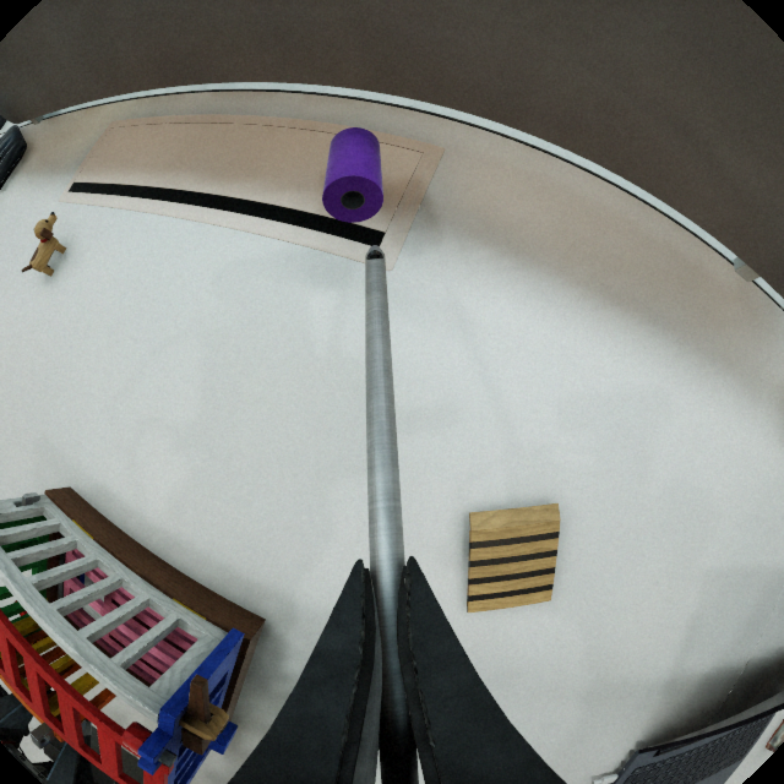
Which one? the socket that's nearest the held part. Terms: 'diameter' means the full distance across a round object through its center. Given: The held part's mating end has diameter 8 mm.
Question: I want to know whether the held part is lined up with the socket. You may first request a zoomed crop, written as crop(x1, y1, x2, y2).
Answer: crop(290, 180, 440, 330)
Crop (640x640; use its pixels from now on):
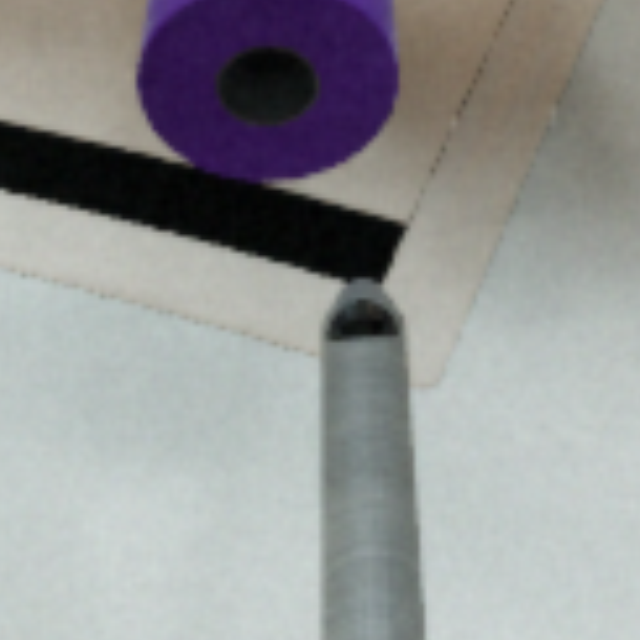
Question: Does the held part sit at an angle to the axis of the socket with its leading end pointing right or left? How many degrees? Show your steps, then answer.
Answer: Leading end at (362, 296)
30 mm back along its center line: (368, 488)
If it were straight, that would be at (372, 534)
The difference has a component of 4.6 px left
At about 11.77 px/mm, that's 4.6 / 11.77 = 0.4 mm
Its back end leans asin(0.4 / 30) = 1° that way, so its leading end points right
So: Right, 1°
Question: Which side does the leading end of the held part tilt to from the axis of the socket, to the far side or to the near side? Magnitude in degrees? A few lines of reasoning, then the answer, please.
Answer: If it were straight, the held part would be seen about 43° from end-on
It's seen about 33° from end-on
Its back end leans 43 - 33 = 10° to the near side, so its leading end points to the far side
So: Far side, 10°
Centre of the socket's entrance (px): (267, 86)
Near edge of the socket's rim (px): (266, 48)
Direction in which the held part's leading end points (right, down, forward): [-0.05, -0.82, 0.57]
